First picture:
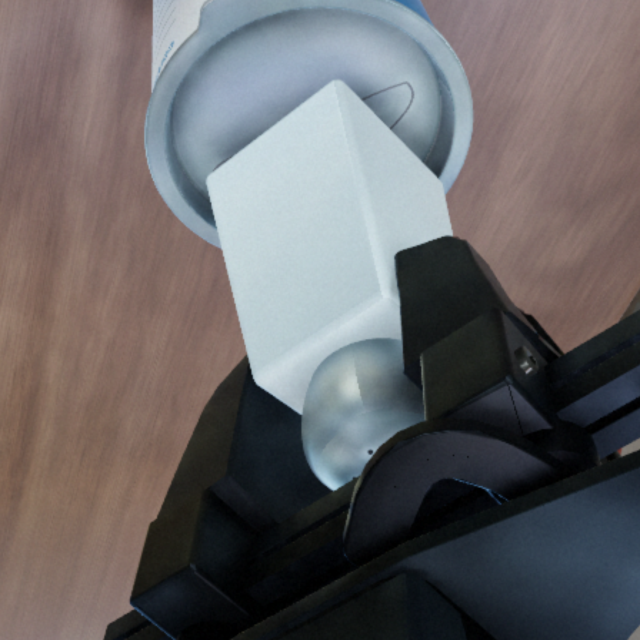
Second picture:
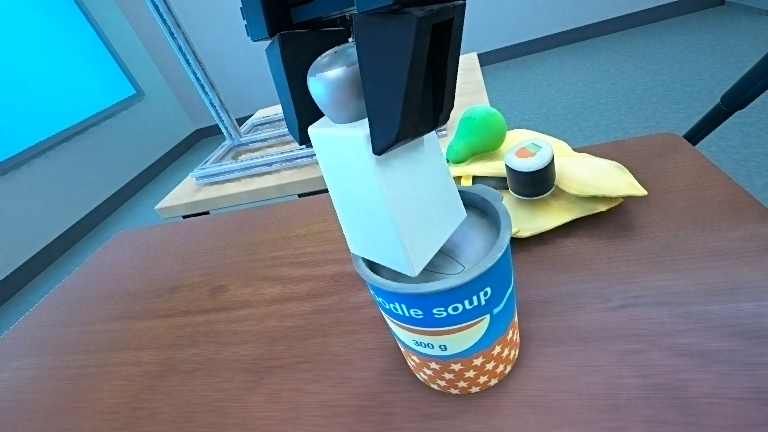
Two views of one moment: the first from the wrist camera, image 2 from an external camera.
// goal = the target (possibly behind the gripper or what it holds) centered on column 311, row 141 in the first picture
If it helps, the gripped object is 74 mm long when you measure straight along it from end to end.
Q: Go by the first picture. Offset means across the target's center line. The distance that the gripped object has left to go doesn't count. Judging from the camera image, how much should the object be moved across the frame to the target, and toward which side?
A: 1.2 mm toward the left
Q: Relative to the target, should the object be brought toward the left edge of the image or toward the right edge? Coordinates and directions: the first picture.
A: It should be brought toward the left edge.
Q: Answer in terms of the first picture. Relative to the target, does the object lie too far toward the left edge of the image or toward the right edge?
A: It lies too far toward the right edge.
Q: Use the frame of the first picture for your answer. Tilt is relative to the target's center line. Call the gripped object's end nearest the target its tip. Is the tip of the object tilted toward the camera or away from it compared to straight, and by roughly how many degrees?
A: Toward the camera, 2°
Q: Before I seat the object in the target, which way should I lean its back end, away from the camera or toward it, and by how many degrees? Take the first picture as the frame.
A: Toward the camera, by 2 degrees.
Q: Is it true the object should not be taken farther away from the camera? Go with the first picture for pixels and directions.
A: Yes
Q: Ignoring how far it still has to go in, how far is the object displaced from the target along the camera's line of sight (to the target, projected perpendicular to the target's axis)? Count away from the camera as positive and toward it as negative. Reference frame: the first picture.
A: +8.3 mm
